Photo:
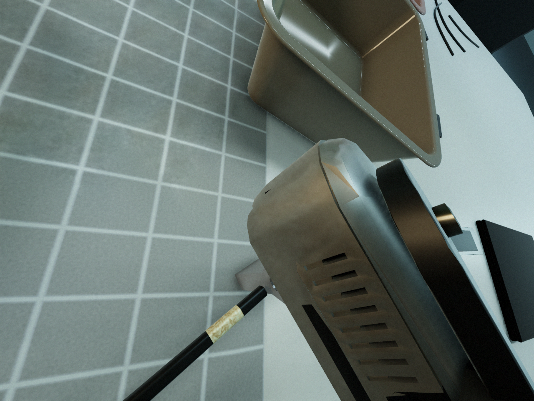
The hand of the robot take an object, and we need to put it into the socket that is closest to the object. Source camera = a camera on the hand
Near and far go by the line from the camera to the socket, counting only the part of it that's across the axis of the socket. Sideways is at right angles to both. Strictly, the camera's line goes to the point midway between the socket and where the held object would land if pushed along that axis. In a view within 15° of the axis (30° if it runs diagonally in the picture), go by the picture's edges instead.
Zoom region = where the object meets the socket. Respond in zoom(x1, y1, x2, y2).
zoom(200, 250, 300, 350)
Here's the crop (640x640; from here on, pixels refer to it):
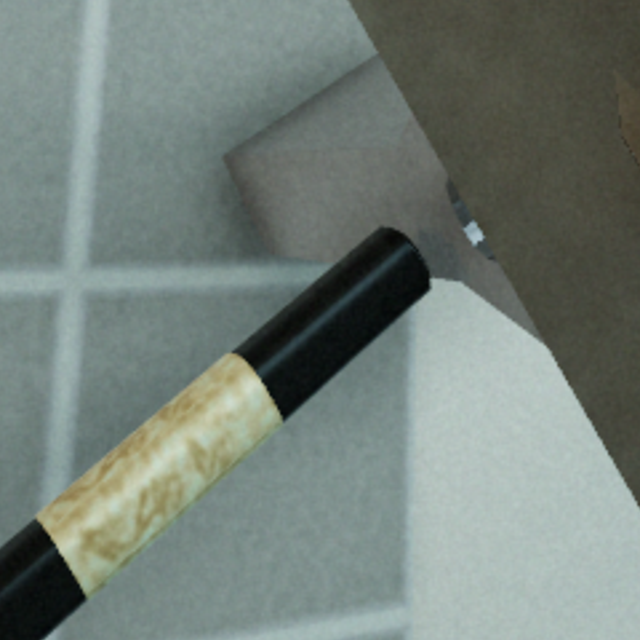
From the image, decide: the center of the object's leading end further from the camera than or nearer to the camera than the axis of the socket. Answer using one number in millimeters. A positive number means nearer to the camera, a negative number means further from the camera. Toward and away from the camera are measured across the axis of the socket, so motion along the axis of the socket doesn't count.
-9.1
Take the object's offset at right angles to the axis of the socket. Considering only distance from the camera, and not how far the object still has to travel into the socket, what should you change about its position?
Move it closer to the camera
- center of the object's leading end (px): [409, 253]
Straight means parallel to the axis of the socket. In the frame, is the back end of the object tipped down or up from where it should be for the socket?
down
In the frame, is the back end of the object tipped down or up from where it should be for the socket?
down
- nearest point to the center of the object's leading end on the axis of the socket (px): [451, 244]
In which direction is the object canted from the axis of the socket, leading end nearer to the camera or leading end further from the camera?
nearer
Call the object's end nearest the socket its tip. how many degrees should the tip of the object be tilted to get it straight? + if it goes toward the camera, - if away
-5.4°
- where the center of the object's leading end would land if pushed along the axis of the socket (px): [441, 228]
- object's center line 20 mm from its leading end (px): [245, 396]
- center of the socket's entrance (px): [484, 218]
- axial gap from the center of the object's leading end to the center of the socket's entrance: 4.3 mm
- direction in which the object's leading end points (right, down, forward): [0.73, -0.44, 0.51]
